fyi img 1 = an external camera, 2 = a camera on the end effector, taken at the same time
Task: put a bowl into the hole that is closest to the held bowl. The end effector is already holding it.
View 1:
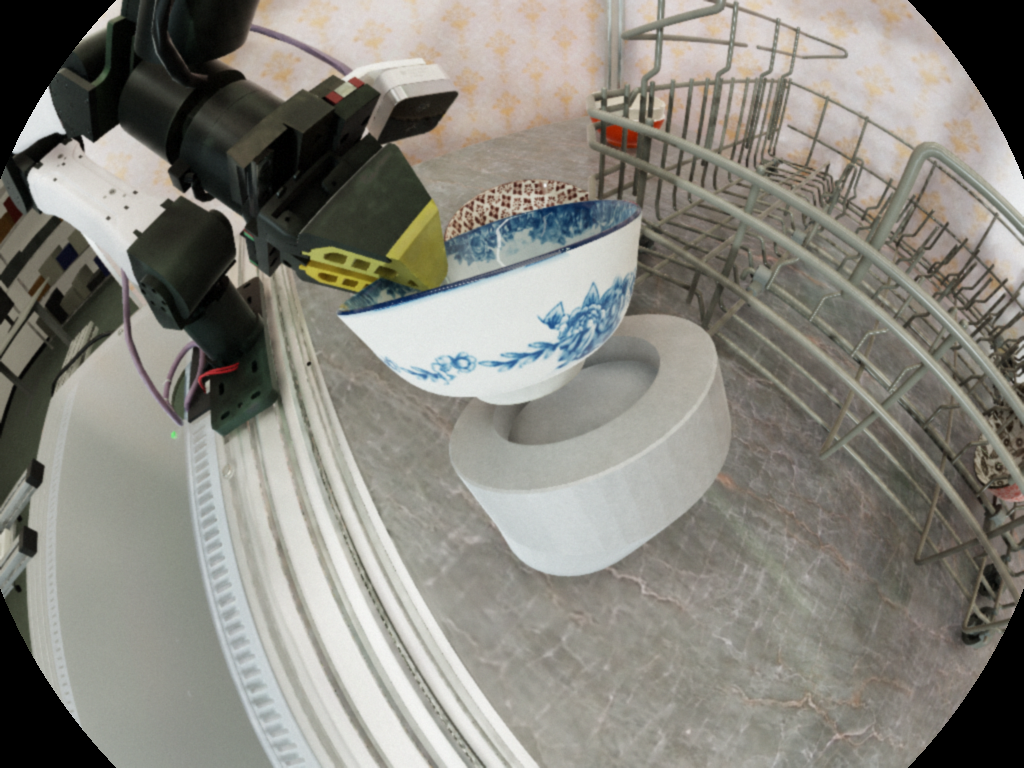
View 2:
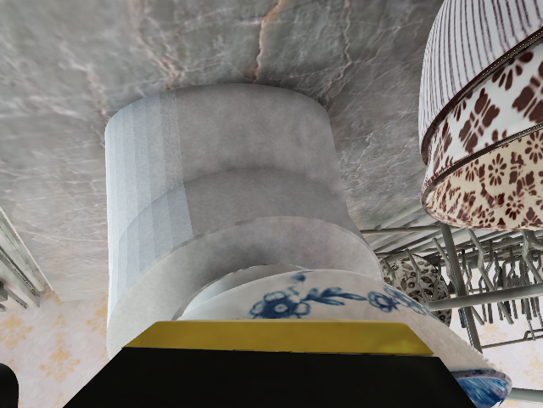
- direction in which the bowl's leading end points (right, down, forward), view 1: [0.31, 0.82, 0.48]
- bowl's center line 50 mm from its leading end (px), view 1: (487, 256)
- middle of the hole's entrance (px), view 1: (573, 382)
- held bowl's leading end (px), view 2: (250, 308)
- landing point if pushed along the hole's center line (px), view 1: (534, 382)
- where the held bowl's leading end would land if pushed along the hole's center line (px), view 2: (246, 294)
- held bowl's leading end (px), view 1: (528, 370)
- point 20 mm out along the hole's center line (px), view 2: (268, 374)

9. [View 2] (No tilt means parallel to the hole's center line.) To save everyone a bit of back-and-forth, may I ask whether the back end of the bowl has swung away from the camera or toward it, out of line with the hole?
Away
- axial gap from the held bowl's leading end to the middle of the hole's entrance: 6.4 mm
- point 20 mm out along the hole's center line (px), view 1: (551, 338)

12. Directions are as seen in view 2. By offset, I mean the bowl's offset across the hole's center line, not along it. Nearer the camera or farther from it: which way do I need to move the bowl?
Farther from it.

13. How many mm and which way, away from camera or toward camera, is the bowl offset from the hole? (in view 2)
21.2 mm toward the camera.
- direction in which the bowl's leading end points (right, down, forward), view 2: [-0.32, -0.68, 0.66]

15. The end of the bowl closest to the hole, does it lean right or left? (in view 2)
It leans left.

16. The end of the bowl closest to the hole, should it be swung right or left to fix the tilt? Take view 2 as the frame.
It should be swung right.
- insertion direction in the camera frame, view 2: [-0.26, -0.57, 0.78]
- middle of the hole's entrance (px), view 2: (255, 329)
